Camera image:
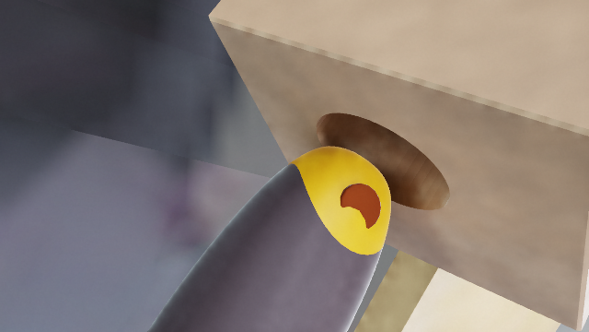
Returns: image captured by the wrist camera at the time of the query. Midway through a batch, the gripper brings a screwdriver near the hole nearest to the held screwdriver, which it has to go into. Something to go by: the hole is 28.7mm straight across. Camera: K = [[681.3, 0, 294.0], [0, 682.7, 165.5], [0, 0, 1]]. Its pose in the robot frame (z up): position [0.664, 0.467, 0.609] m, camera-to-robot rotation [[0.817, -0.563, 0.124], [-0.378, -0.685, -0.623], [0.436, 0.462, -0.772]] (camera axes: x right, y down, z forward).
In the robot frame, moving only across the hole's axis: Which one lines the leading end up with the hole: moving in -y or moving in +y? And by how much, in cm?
+y, 0.2 cm
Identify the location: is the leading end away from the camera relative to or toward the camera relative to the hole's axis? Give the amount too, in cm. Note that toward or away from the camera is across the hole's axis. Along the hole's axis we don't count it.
away, 0.5 cm
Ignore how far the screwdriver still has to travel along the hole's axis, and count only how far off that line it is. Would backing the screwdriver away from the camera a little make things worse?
Yes
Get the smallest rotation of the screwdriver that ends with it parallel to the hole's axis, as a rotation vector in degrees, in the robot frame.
[0, 0, 0]
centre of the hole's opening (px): (380, 163)
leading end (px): (359, 164)
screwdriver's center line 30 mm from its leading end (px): (274, 292)
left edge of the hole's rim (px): (316, 122)
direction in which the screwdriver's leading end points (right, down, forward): [0.54, -0.78, 0.32]
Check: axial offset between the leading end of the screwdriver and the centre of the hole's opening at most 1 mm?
yes
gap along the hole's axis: 0.0 cm
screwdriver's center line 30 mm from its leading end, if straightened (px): (275, 292)
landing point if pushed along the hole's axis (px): (359, 163)
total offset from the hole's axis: 0.6 cm
